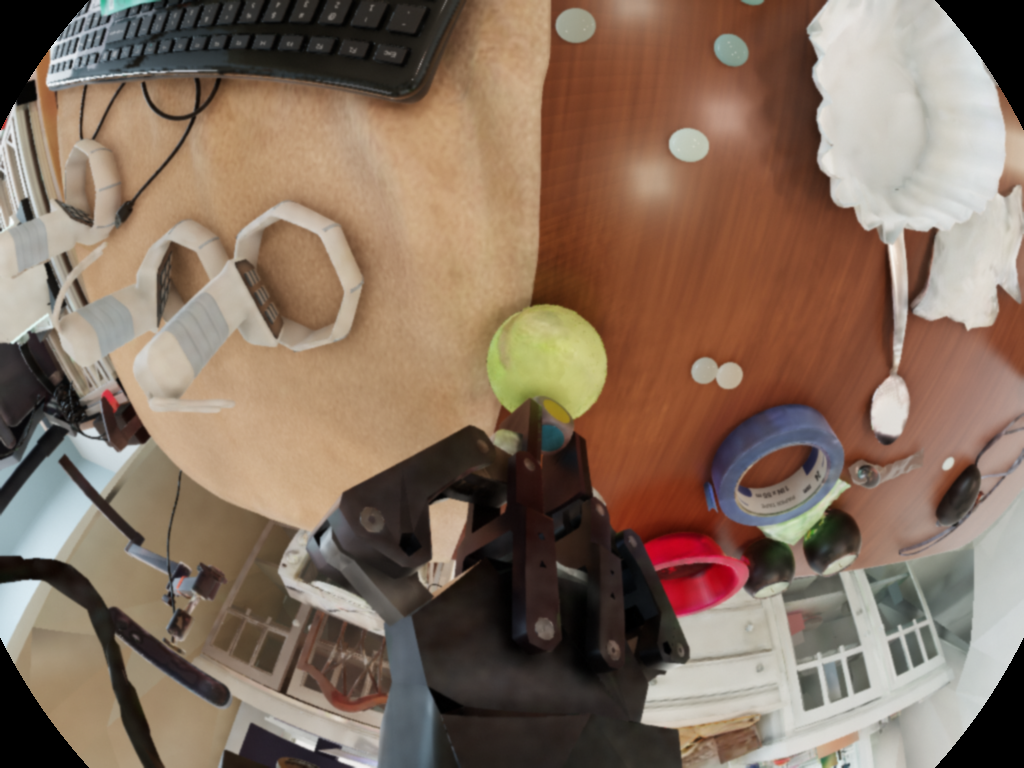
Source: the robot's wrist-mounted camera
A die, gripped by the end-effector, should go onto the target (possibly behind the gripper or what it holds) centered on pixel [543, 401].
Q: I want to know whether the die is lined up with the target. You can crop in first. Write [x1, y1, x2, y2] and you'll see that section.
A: [490, 360, 600, 470]
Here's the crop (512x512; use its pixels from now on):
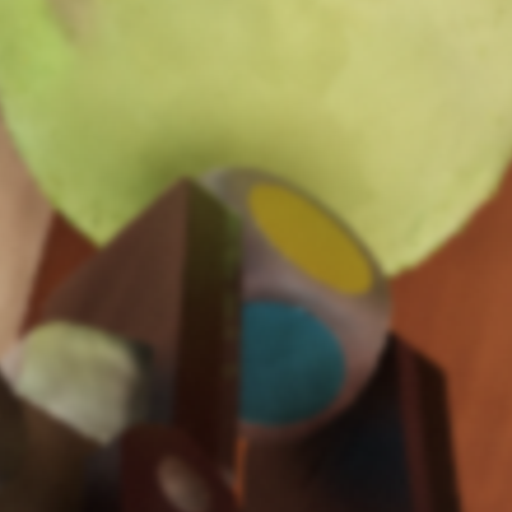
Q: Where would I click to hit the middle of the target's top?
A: [247, 195]
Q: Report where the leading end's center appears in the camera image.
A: [246, 250]
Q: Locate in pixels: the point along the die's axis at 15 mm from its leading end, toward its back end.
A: [253, 338]
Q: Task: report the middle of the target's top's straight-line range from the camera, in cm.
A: 18.6 cm
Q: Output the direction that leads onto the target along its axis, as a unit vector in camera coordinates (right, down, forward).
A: [0.12, -0.57, 0.81]
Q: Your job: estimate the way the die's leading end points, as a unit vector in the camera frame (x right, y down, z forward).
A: [0.02, -0.50, 0.87]
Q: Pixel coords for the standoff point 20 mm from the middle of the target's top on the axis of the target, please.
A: [235, 326]
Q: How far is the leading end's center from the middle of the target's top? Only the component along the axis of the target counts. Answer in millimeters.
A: 3.1 mm
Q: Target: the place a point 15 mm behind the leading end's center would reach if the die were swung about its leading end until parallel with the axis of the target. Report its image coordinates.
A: [238, 350]
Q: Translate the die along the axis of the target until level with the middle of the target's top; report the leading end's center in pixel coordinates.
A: [248, 231]
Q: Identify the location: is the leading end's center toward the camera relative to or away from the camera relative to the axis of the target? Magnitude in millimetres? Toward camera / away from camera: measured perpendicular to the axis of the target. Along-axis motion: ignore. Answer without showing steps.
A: Away, 4.7 mm
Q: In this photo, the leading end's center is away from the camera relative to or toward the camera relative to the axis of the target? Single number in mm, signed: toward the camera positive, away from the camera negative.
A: -4.7
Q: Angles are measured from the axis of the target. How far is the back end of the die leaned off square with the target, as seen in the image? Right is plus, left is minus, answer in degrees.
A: 5.3°
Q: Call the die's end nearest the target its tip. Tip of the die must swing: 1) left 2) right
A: 2
